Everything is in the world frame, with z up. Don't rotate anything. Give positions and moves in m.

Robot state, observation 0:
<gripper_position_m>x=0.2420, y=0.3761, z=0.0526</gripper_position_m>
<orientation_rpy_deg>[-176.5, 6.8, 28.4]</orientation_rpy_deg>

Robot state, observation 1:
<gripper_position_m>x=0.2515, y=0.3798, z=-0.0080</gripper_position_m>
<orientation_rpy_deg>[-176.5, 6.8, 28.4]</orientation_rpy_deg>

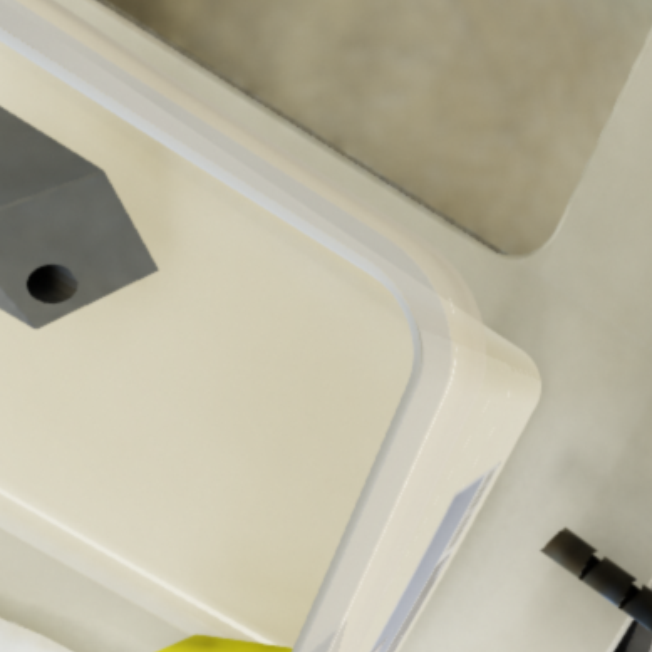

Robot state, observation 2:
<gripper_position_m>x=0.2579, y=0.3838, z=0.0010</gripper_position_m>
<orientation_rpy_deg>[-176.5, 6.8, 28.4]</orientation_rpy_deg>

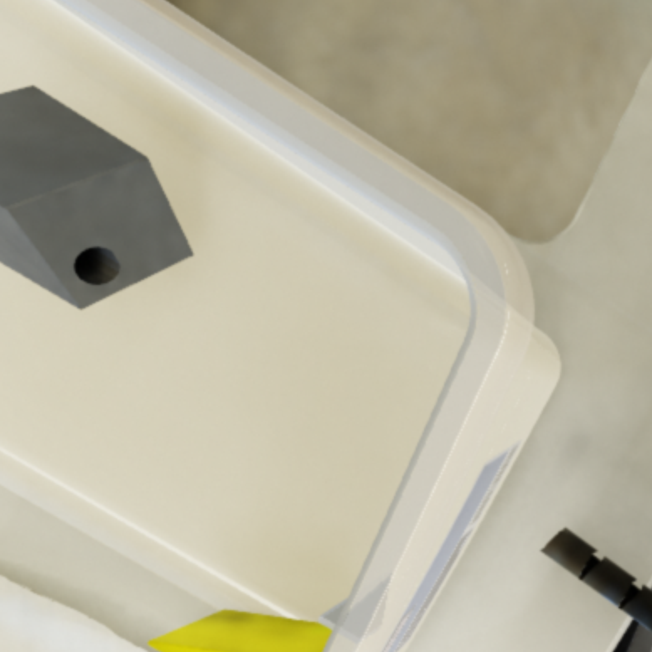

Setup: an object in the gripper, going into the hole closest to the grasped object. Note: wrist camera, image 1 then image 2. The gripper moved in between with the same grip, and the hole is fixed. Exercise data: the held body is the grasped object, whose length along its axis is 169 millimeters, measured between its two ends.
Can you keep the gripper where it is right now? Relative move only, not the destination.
x=0.0000, y=0.0000, z=0.0000
